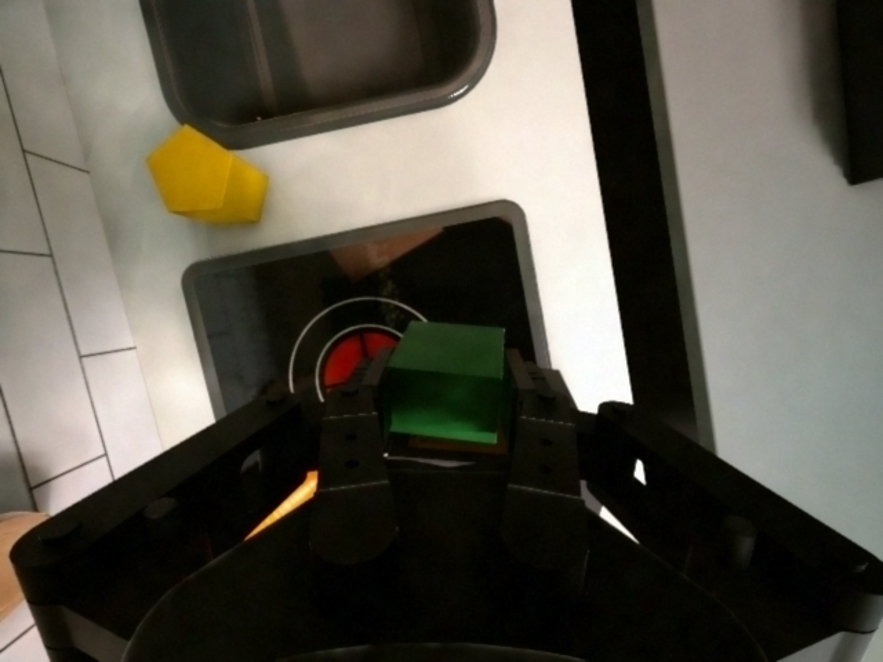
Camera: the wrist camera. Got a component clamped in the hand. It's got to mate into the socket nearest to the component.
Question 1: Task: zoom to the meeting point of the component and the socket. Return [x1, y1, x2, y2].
[320, 270, 590, 540]
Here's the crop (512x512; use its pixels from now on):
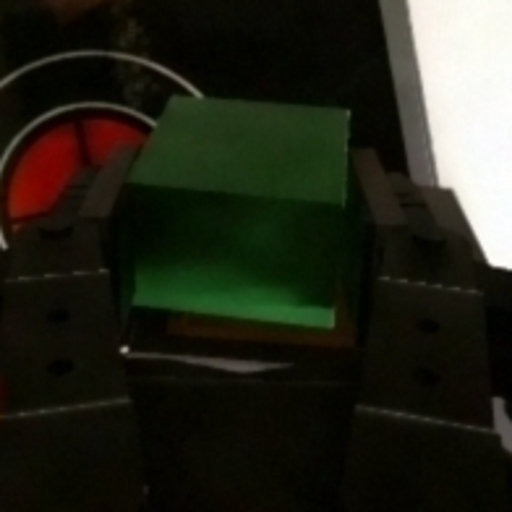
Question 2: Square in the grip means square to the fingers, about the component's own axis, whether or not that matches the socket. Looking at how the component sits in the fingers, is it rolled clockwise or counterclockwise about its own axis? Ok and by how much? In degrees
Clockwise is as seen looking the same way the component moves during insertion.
8 degrees clockwise
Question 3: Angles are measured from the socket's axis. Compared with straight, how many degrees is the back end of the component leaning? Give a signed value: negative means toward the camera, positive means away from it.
-2°
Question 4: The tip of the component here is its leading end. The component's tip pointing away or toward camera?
away
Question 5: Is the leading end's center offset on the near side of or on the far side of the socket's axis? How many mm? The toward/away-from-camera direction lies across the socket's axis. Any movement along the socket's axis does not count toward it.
4 mm to the near side
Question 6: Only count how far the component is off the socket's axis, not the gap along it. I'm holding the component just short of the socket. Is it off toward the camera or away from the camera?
It's off toward the camera.
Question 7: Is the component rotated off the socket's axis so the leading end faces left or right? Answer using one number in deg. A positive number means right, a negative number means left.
3
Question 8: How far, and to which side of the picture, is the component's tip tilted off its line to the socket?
3° to the right
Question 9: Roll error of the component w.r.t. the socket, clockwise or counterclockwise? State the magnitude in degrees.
7 degrees clockwise
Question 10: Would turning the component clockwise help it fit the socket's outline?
No.
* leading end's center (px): x=243, y=256
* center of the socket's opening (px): x=286, y=270
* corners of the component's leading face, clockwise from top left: x=173, y=199, x=339, y=215, x=333, y=329, x=128, y=305
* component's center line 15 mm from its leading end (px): x=245, y=192
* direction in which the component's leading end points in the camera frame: [-0.02, 0.91, 0.42]
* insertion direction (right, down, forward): [-0.07, 0.92, 0.39]
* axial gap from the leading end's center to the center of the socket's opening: 5 mm
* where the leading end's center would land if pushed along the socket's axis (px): x=241, y=276
